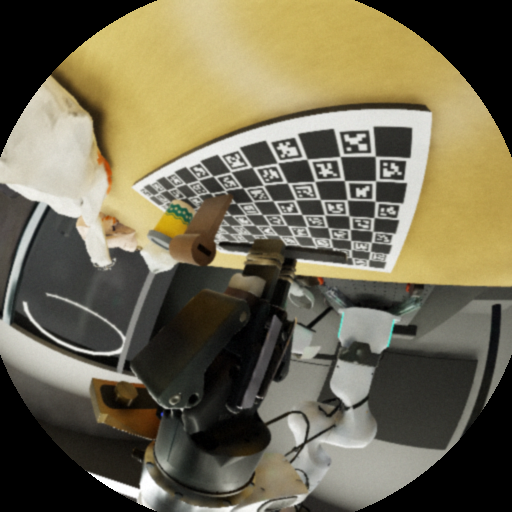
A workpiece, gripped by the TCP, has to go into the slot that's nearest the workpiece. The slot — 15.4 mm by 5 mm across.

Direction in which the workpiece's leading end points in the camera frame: [-0.79, -0.10, 0.61]
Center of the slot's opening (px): (204, 250)
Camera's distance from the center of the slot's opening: 15.6 cm
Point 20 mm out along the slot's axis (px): (220, 251)
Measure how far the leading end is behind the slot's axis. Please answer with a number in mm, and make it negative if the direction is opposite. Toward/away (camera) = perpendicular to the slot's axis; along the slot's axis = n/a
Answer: +17.9
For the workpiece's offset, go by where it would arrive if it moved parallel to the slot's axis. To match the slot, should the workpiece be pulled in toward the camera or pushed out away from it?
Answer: Pulled in
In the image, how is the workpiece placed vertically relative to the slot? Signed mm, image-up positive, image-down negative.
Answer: +5.0 mm
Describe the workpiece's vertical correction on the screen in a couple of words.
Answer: Move it down
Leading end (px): (222, 245)
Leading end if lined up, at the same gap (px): (205, 250)
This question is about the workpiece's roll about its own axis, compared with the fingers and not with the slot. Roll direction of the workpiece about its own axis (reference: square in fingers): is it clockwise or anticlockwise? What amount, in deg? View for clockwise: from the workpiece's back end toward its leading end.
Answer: Anticlockwise, 6 degrees
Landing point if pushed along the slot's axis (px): (221, 245)
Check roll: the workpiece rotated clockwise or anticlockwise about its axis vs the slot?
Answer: Anticlockwise
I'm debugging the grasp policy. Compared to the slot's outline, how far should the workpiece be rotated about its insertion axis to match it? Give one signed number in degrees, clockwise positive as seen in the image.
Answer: 7°
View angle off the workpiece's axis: 42 degrees
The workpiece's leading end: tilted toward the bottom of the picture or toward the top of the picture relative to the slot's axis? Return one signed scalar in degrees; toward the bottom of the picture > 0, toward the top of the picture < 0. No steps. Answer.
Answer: -1
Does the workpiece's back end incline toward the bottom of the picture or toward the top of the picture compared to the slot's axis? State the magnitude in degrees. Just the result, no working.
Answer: Down, 1 degree
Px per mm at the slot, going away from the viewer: 1.0
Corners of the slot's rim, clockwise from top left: (199, 242), (211, 252), (209, 257), (196, 248)
